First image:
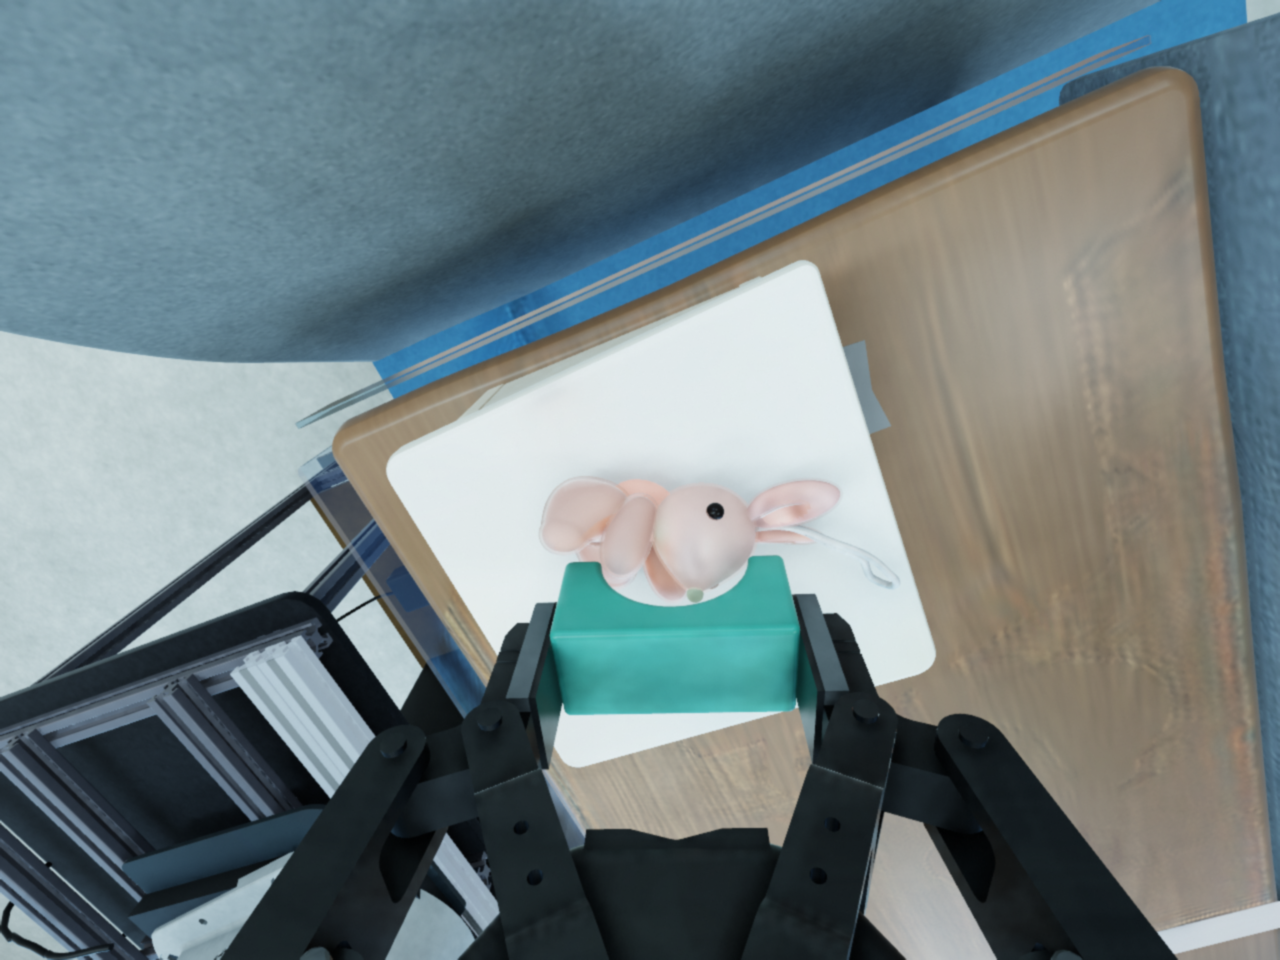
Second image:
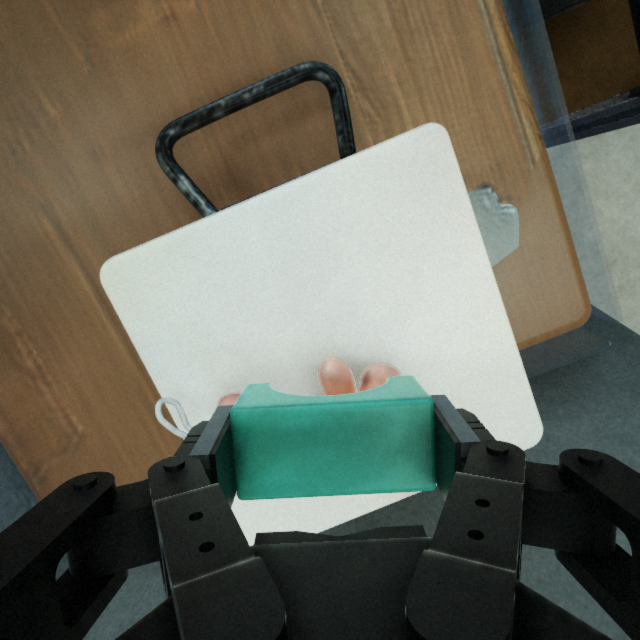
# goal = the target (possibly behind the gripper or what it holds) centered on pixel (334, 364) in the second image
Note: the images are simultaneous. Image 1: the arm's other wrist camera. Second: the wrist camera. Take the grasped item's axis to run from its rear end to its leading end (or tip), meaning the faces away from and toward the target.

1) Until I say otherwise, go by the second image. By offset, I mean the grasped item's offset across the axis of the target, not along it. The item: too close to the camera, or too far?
Too far
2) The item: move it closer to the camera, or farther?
Closer
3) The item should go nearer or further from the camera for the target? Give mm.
Nearer, 8.8 mm.
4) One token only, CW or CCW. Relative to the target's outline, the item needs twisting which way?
CCW
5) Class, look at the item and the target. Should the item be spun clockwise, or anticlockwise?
anticlockwise
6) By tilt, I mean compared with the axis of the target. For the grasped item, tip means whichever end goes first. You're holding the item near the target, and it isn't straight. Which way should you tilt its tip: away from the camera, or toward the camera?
toward
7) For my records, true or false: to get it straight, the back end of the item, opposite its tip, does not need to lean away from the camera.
False
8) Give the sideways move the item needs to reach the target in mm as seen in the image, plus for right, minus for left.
+3.0 mm
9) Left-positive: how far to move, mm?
-3.0 mm
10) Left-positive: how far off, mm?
3.0 mm
